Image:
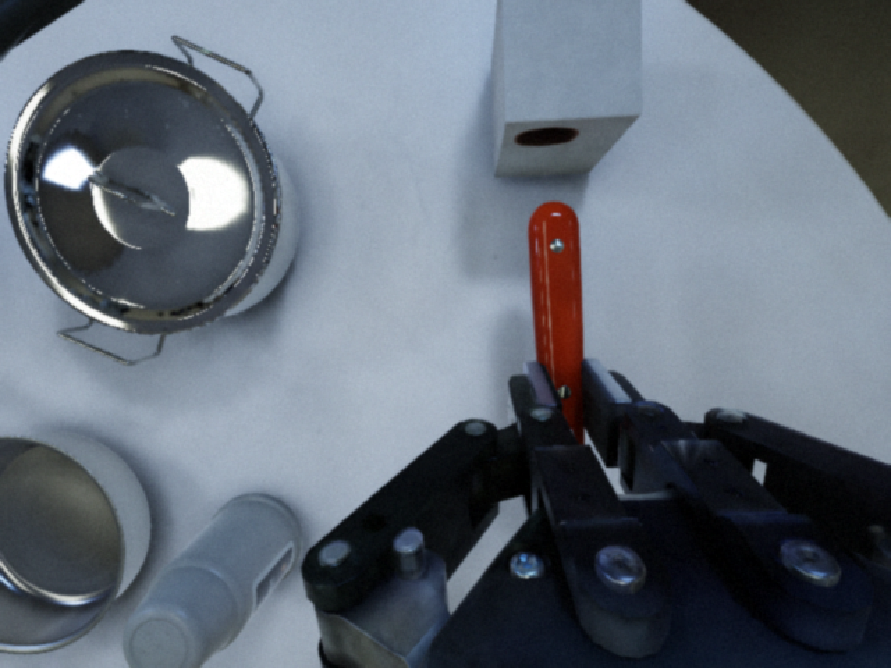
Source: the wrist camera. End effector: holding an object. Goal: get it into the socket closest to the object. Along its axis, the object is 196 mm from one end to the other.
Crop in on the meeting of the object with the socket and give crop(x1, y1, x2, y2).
crop(380, 80, 690, 390)
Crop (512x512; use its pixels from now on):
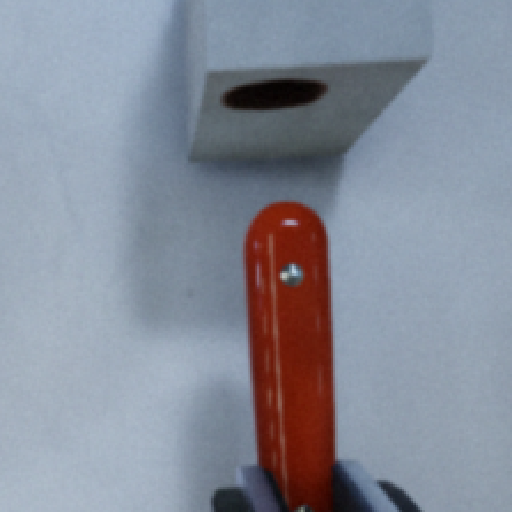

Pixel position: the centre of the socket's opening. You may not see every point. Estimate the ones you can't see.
(273, 95)

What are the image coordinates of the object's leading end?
(282, 202)

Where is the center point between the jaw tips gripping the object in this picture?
(293, 503)

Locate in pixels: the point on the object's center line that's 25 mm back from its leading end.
(288, 318)

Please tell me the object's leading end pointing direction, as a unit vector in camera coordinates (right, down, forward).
[-0.05, -1.00, -0.01]

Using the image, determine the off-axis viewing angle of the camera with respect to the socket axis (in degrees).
70

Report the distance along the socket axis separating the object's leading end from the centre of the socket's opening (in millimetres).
22.5

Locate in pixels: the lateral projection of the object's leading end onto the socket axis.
(276, 202)

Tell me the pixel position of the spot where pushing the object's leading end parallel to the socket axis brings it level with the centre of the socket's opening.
(280, 95)

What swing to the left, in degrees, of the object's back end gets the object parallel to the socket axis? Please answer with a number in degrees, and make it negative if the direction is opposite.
+2

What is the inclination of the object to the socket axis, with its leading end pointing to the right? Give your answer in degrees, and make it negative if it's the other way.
-2
